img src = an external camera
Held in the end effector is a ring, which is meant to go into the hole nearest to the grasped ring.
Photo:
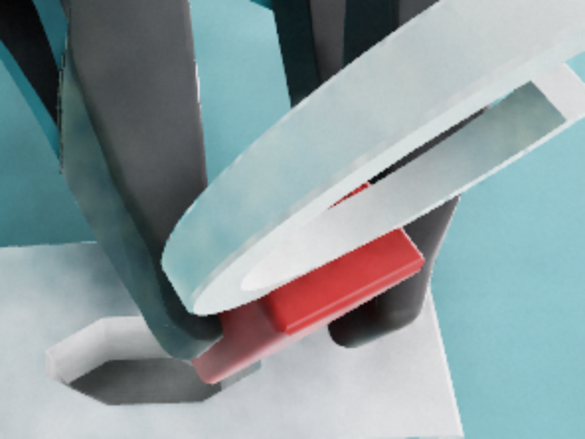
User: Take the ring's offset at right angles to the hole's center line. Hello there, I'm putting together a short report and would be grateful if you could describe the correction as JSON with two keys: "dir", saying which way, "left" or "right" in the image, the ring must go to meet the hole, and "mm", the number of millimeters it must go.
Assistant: {"dir": "left", "mm": 9.6}

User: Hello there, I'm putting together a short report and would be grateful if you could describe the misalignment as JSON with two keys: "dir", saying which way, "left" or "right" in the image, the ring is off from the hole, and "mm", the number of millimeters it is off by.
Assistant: {"dir": "right", "mm": 9.6}

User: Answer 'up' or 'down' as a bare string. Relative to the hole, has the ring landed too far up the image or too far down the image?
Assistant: up

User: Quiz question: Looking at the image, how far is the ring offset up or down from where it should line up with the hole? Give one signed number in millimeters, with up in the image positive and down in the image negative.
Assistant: +2.8 mm

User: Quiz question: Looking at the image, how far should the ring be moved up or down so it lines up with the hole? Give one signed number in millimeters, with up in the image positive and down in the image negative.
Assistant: -2.8 mm

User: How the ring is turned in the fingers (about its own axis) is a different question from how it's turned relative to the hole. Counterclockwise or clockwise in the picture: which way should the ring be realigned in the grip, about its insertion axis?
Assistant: clockwise

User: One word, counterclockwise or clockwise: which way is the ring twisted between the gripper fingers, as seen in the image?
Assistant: counterclockwise

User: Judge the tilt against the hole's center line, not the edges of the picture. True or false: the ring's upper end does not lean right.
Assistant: false

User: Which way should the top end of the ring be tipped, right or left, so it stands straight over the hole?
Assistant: It should be tipped left.

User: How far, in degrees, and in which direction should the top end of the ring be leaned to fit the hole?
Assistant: 5° to the left
